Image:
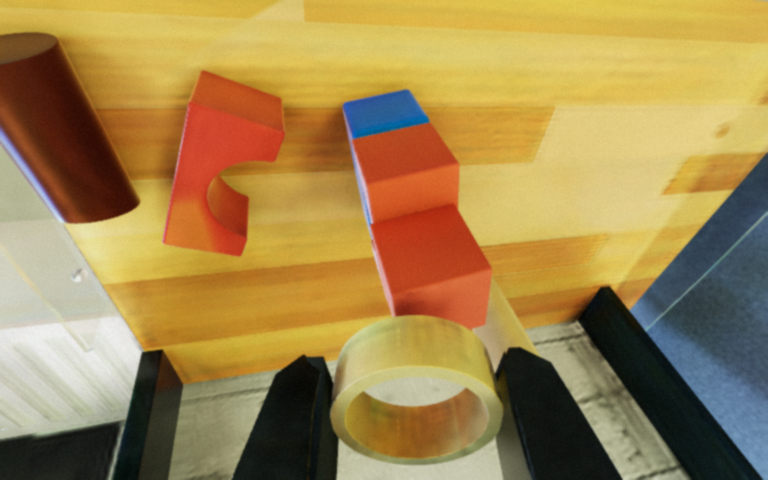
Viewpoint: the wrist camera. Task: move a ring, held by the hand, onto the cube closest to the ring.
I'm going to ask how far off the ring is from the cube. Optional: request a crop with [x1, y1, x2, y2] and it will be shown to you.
[180, 90, 570, 480]
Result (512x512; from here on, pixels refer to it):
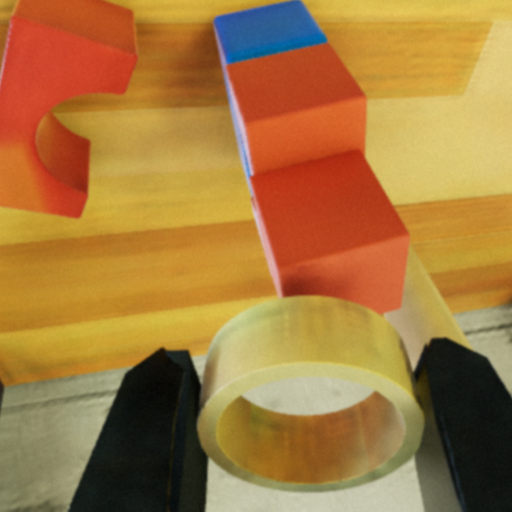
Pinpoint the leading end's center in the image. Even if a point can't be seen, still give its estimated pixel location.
[306, 366]
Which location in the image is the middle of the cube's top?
[346, 292]
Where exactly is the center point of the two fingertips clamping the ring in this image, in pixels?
[305, 370]
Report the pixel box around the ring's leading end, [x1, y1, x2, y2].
[207, 294, 407, 424]
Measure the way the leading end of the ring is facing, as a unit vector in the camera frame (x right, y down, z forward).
[0.02, -0.55, 0.84]
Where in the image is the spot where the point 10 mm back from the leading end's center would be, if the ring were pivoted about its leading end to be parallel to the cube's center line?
[321, 414]
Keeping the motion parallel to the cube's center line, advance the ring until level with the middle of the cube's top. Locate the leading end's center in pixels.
[287, 308]
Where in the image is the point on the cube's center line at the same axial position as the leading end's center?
[370, 348]
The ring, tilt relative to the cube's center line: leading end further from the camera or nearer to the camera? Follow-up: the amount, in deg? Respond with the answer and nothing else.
13.7° further
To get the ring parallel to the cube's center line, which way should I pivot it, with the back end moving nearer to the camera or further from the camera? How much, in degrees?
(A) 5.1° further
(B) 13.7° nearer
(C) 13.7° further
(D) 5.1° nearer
C
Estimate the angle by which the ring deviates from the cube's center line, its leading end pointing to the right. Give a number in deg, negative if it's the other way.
+10.8
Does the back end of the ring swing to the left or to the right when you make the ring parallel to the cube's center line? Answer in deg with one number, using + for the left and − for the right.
-10.8
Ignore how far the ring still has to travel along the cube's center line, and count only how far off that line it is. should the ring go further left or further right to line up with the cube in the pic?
further right
